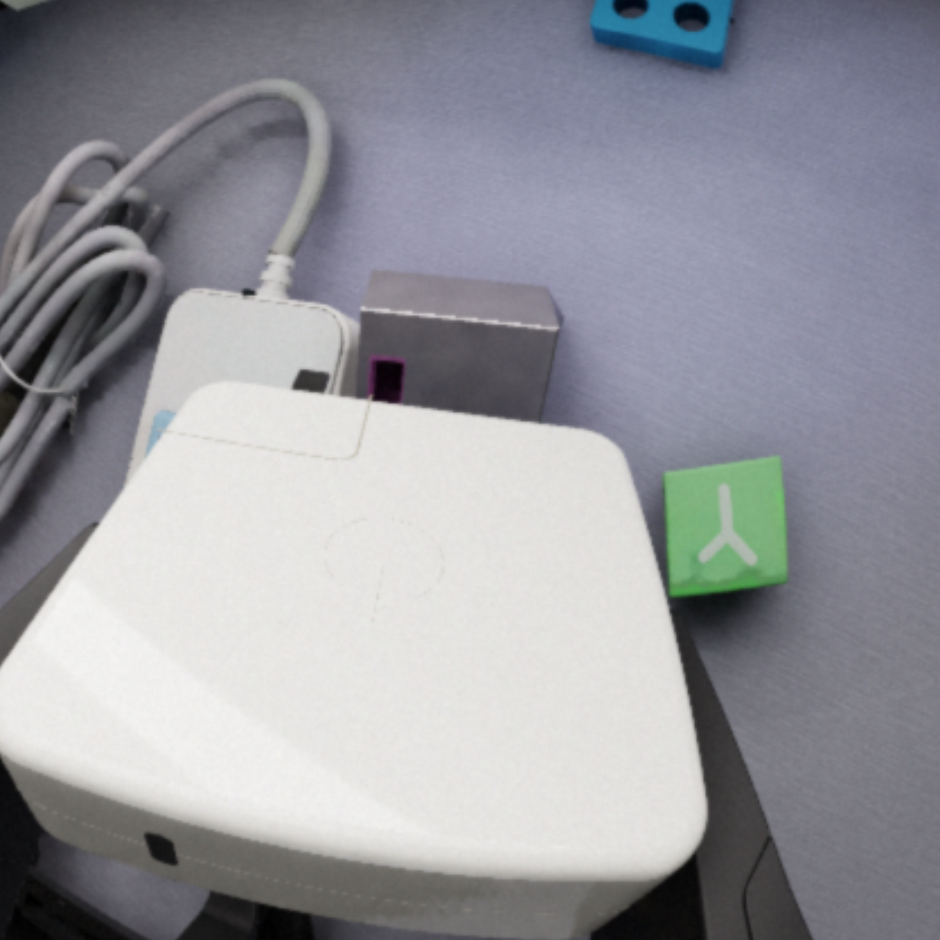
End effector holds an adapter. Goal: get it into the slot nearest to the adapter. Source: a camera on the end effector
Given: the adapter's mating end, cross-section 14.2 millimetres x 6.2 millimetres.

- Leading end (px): (313, 401)
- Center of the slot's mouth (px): (385, 390)
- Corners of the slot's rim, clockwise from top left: (371, 359), (403, 362), (398, 419), (367, 416)
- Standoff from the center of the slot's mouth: 21 mm
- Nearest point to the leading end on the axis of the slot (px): (374, 443)
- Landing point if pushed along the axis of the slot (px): (331, 352)
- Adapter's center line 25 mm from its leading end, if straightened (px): (283, 477)
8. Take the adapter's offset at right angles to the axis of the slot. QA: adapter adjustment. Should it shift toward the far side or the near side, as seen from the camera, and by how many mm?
Far side, 6 mm
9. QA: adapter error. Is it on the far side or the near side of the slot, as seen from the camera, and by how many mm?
Near side, 6 mm
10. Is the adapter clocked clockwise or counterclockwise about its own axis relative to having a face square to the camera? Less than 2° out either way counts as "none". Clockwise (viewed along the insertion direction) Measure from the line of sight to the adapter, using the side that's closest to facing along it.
Counterclockwise
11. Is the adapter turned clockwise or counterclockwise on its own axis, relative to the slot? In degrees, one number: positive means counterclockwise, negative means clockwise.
-2
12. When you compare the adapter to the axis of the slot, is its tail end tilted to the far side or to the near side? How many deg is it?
Near side, 1°
